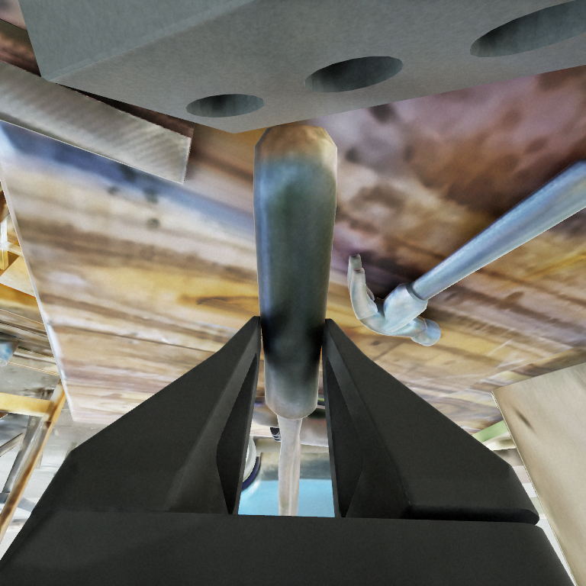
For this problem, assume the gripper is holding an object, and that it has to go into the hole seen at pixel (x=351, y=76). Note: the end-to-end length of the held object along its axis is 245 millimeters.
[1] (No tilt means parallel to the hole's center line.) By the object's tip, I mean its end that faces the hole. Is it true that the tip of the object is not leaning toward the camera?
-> No
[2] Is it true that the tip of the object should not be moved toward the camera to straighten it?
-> Yes
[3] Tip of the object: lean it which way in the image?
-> Left
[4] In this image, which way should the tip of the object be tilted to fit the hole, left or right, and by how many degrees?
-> Left, 6 degrees
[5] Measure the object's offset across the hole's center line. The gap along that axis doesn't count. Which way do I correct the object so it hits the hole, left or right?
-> right
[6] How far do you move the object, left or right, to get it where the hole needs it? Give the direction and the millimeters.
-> 17.5 mm right
